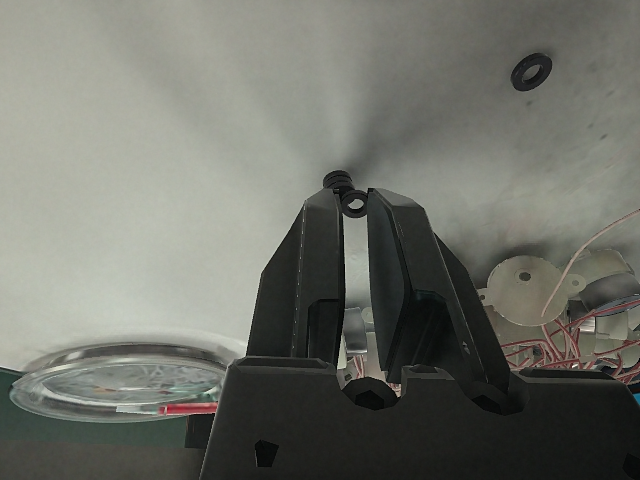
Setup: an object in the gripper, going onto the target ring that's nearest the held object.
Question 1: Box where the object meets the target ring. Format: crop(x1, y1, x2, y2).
crop(290, 130, 400, 240)
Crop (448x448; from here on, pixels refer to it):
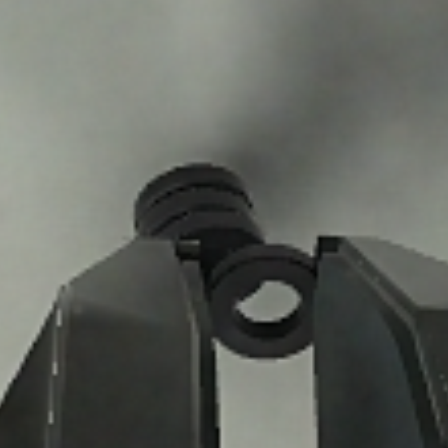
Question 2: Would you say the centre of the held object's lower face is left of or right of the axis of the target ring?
Right
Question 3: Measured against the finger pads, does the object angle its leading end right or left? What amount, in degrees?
Hard to tell from this view: probably between 20° left and 14° right. A closer look or another angle would help.
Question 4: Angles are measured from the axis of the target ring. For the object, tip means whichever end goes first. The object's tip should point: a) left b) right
a
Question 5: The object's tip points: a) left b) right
b
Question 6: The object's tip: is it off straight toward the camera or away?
Away, by 15°.
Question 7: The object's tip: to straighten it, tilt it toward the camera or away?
Toward, by 15°.
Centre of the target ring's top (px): [211, 273]
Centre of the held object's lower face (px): [266, 294]
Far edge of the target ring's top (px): [220, 312]
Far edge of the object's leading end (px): [276, 344]
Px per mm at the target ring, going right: 13.1
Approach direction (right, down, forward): [-0.12, -0.80, 0.59]
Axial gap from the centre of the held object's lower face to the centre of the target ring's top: 3.0 mm
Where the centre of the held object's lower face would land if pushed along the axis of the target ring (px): [259, 265]
